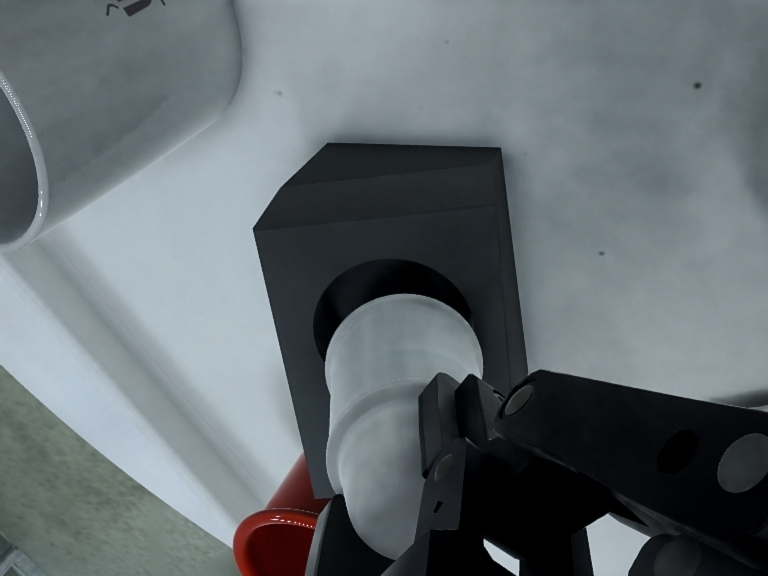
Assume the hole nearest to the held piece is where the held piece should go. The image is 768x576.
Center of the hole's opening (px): (392, 332)
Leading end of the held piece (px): (403, 366)
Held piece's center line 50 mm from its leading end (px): (412, 461)
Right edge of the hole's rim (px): (473, 343)
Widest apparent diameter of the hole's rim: 161 px
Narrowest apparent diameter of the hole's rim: 140 px
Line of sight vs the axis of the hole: 30°
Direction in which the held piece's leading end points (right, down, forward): [-0.02, -0.33, 0.94]
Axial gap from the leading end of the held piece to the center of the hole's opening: 6 mm
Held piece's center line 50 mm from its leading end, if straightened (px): (391, 481)
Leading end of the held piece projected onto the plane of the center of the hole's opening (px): (405, 356)
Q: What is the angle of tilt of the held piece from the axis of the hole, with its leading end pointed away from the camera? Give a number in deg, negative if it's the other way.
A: 7
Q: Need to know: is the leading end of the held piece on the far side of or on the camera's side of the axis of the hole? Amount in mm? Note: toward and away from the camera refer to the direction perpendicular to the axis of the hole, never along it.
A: Far side, 8 mm
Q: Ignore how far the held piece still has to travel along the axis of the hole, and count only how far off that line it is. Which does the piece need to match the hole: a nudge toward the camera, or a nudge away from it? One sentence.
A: It needs a nudge toward the camera.
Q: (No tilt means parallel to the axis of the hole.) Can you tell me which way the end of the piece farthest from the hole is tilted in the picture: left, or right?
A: Right
